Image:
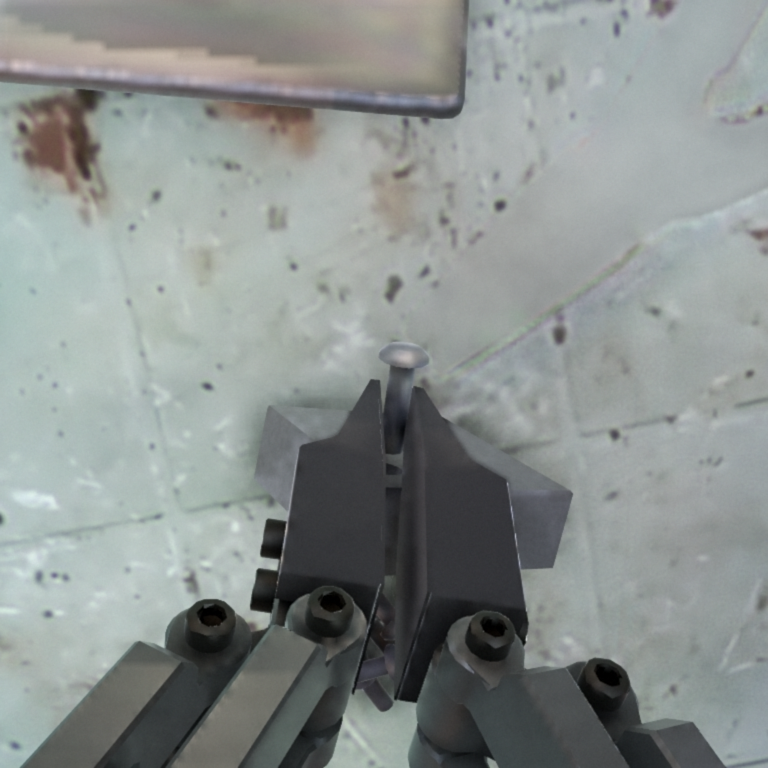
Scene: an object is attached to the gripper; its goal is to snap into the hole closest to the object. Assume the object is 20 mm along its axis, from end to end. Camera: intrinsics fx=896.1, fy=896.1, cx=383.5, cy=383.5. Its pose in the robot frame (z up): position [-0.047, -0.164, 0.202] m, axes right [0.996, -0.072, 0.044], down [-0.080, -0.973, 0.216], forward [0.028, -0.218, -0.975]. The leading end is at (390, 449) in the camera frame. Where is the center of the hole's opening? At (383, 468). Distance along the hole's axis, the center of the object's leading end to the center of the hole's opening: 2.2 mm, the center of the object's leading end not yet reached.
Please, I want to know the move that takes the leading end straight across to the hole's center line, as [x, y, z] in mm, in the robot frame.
[-0.9, 0.3, 5.1]
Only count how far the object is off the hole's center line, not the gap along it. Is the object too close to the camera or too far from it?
Too far
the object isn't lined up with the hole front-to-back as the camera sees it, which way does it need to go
forward, toward the camera
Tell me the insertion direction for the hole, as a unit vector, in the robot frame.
[-0.28, -0.96, 0.00]
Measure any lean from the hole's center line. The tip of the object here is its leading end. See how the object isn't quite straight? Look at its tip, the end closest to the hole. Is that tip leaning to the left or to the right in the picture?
Right
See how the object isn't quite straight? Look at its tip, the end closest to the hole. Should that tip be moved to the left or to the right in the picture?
Left
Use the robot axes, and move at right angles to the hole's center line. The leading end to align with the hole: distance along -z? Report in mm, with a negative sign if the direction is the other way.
-5.1
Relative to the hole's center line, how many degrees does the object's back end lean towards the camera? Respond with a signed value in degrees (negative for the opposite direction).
9
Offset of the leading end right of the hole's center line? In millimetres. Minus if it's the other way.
0.4
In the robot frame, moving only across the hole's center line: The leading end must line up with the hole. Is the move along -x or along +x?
-x
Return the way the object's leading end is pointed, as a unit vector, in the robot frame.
[-0.20, -0.97, -0.15]
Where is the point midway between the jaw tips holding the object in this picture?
(392, 388)
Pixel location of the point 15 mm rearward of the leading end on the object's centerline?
(401, 373)
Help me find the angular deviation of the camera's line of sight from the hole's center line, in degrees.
73
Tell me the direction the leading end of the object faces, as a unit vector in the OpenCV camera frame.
[-0.13, 0.93, 0.35]
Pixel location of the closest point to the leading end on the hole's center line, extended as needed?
(386, 456)
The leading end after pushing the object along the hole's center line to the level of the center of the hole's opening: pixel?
(387, 460)
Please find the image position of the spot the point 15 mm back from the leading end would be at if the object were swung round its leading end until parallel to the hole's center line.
(408, 371)
